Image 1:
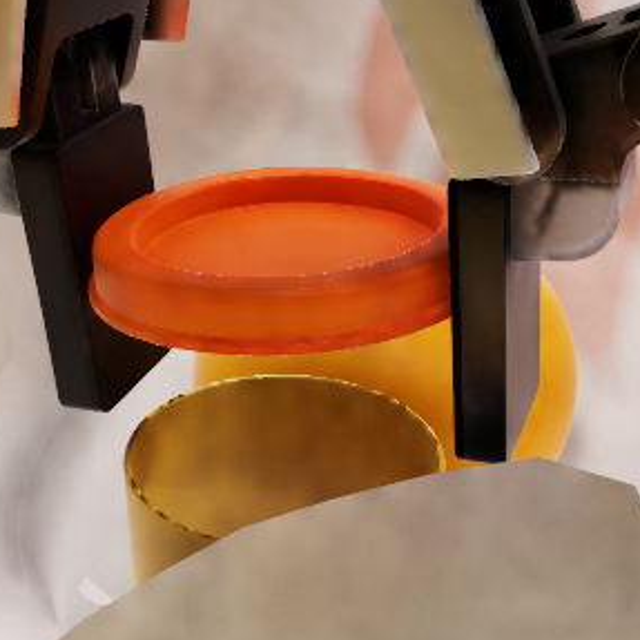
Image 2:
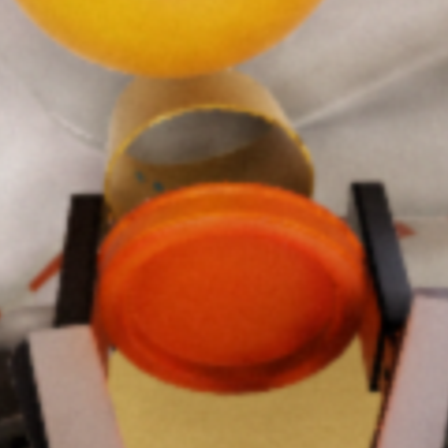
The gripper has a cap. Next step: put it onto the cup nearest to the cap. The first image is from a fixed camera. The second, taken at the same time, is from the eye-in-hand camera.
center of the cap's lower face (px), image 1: (294, 274)
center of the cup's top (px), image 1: (287, 450)
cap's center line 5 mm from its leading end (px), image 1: (290, 239)
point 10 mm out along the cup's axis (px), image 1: (288, 390)
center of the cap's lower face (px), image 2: (232, 285)
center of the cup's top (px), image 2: (211, 191)
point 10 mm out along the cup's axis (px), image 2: (216, 221)
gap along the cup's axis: 28 mm
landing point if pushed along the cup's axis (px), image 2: (214, 193)
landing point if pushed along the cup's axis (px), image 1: (291, 453)
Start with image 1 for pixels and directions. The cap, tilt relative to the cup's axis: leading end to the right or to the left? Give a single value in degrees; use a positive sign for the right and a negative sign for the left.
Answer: 6
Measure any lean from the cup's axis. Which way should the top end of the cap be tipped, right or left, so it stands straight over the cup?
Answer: It should be tipped right.
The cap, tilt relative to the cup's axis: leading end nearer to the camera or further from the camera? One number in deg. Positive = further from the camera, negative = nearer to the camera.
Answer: -4
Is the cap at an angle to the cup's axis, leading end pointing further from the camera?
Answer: no
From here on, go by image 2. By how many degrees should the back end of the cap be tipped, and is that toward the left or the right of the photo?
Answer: 7°, toward the right.
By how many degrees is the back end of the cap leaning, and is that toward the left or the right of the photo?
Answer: 7°, toward the left.
